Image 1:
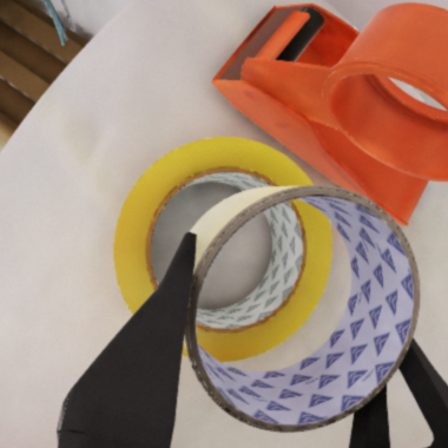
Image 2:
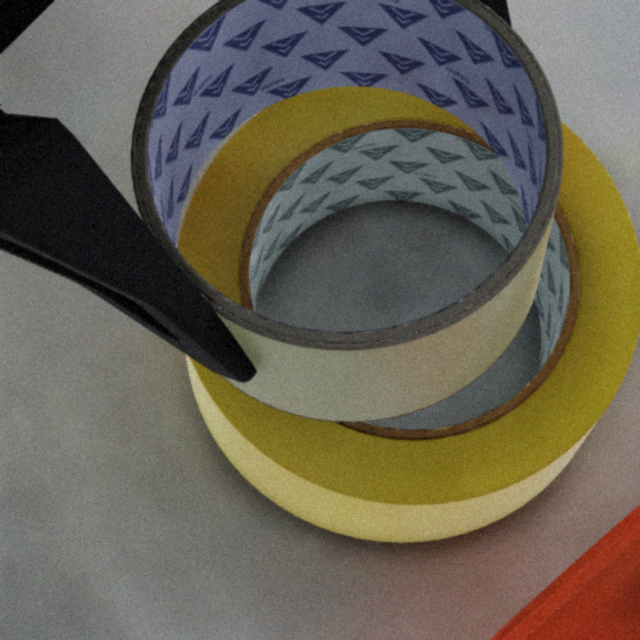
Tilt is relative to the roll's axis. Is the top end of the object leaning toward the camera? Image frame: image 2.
No
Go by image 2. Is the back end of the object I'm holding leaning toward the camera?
No.
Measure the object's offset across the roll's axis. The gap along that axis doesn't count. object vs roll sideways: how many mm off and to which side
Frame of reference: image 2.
14 mm, left
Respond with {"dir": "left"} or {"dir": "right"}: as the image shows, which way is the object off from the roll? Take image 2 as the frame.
{"dir": "left"}
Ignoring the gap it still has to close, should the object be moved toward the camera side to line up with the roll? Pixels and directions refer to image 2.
No
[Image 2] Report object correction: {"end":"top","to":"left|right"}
{"end":"top","to":"right"}
